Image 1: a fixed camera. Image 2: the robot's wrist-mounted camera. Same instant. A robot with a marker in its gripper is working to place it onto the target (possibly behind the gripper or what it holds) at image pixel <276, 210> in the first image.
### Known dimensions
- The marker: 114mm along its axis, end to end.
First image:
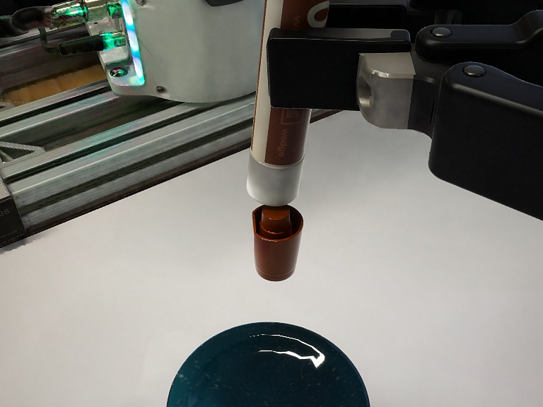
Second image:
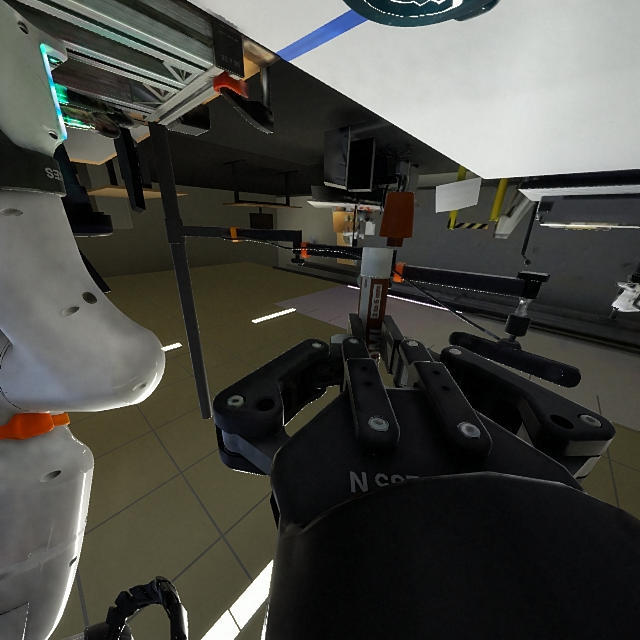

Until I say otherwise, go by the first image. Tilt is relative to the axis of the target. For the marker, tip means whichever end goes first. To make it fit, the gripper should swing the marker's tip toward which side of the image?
Right

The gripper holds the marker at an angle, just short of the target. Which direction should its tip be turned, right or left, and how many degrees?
Right, 5.6 degrees

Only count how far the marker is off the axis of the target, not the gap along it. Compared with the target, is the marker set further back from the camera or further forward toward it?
Further back

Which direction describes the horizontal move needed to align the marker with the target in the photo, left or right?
Right

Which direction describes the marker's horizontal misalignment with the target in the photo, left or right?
Left

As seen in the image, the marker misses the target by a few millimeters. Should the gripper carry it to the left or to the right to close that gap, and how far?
To the right, 1.3 mm
